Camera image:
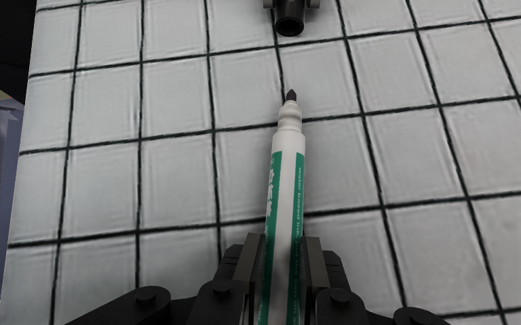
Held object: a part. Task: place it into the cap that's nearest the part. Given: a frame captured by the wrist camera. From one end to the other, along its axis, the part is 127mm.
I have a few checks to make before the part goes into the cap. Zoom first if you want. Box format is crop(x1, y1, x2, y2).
crop(160, 0, 350, 190)
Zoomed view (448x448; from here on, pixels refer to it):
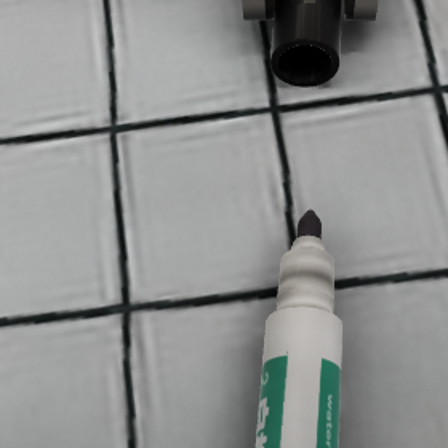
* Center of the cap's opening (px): (304, 64)
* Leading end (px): (310, 210)
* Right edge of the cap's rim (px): (331, 65)
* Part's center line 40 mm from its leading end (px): (300, 390)
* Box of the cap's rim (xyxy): [278, 45, 331, 82]
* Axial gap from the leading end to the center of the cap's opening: 39.6 mm
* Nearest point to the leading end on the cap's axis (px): (295, 218)
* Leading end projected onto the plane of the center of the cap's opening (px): (318, 54)
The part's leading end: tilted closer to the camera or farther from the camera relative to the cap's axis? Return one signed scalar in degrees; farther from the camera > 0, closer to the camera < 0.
3
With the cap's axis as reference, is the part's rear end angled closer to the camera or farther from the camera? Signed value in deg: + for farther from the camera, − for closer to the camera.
-3
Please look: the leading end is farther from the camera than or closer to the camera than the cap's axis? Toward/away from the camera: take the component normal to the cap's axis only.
Closer
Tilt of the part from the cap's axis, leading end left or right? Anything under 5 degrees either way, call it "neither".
neither
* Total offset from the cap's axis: 4.3 mm
